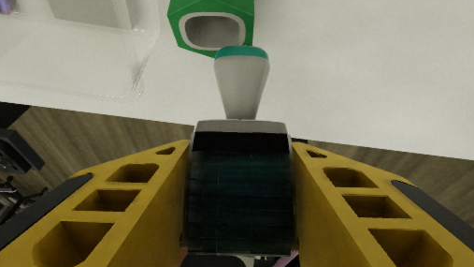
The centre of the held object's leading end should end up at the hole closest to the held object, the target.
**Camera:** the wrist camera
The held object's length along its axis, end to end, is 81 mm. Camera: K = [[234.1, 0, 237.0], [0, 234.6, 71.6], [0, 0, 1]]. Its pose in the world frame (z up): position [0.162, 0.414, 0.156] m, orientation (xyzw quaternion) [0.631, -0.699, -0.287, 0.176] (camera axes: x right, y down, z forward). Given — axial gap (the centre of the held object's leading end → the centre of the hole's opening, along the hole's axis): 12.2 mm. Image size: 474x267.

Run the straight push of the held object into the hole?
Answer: No. Shift the held object 15.5 mm to the left and 1.2 mm nearer to the camera. Then guide it straight in.
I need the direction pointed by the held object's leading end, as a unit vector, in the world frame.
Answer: [0.33, 0.04, -0.94]
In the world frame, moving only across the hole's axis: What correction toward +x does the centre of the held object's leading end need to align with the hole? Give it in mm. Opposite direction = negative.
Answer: 4.3
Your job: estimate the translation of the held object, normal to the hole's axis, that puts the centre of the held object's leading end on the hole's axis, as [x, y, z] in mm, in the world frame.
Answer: [4.3, 14.7, 2.3]
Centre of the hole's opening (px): (212, 33)
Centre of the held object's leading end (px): (241, 54)
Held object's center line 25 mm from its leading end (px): (241, 99)
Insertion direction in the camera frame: [0.01, -0.85, 0.52]
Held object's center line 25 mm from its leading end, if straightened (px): (241, 99)
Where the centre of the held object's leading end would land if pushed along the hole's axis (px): (242, 36)
